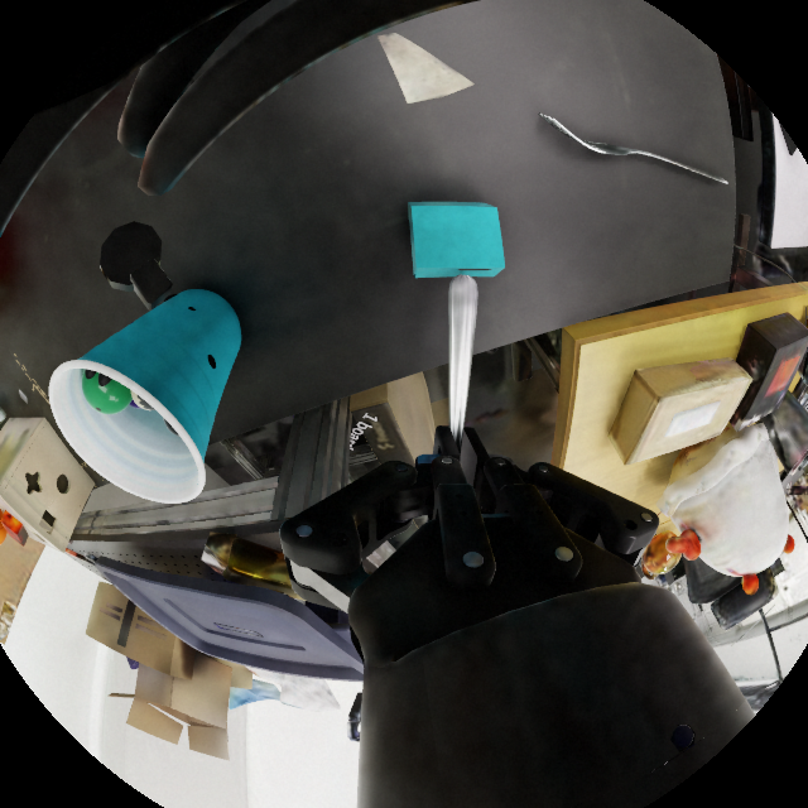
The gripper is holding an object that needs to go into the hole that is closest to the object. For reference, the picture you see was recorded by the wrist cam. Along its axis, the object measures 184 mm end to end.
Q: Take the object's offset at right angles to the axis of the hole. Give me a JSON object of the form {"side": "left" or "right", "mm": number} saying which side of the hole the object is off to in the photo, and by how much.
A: {"side": "left", "mm": 6.0}

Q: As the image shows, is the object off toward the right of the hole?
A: No

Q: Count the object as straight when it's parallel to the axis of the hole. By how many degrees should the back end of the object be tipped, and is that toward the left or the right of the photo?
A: 6°, toward the right.

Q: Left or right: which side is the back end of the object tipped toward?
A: Left

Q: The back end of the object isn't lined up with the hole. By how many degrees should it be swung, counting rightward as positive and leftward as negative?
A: +6°
